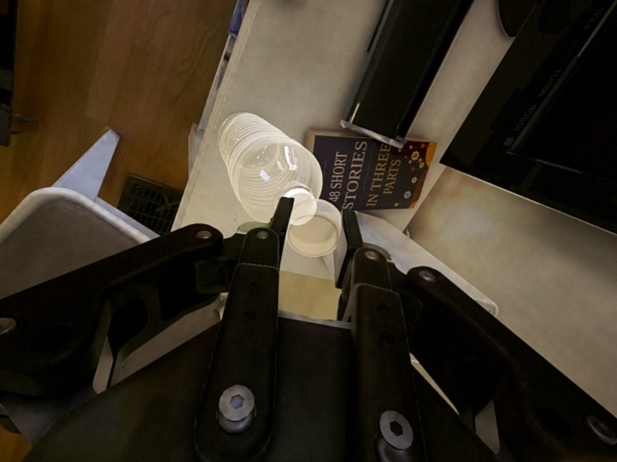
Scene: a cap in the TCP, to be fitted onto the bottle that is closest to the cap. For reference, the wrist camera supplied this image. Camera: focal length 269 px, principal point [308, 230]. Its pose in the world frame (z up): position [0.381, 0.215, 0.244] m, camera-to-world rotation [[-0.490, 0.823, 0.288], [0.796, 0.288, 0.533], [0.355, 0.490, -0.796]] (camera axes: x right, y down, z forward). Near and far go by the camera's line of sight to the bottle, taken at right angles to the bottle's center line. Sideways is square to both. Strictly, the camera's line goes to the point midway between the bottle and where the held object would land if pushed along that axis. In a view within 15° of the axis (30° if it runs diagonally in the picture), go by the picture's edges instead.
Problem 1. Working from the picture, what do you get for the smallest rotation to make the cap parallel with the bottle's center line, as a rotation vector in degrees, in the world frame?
[-19, -16, 0]
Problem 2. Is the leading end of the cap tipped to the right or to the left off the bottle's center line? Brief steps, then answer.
Leading end at [314, 222]
10 mm back along its center line: [313, 234]
If it were straight, that would be at [322, 232]
The difference has a component of 8.1 px to the left
At about 2.12 px/mm, that's 8.1 / 2.12 = 3.8 mm
Its back end leans asin(3.8 / 10) = 22° that way, so its leading end points to the right
Final answer: right
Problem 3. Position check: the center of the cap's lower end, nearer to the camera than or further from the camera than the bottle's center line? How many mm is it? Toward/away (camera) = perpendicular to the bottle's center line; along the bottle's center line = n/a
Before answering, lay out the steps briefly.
Leading end at [314, 222], bottle at [300, 209]
Gap along the axis ≈ 28.2 mm
Pushed straight on, it lands at [296, 200]
Its miss has a component of 9.4 px nearer to the camera
Scale that way ≈ 1.44 px/mm
Offset = 9.4 / 1.44 = 6.5 mm
Final answer: 6.5 mm nearer
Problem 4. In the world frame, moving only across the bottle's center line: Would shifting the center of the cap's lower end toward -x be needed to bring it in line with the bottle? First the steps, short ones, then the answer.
Move to the right ≈ -1.6 mm, along [-0.90, 0.43, 0.00]
Move further from the camera ≈ 6.5 mm, along [0.43, 0.90, 0.00]
x: -1.6 × -0.9 + 6.5 × 0.43 = 4.2 mm
Final answer: no
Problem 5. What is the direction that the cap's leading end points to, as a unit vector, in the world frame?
[-0.27, 0.32, -0.91]
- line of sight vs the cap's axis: 34 degrees
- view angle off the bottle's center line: 33 degrees
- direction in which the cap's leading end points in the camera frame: [0.07, -0.58, 0.81]
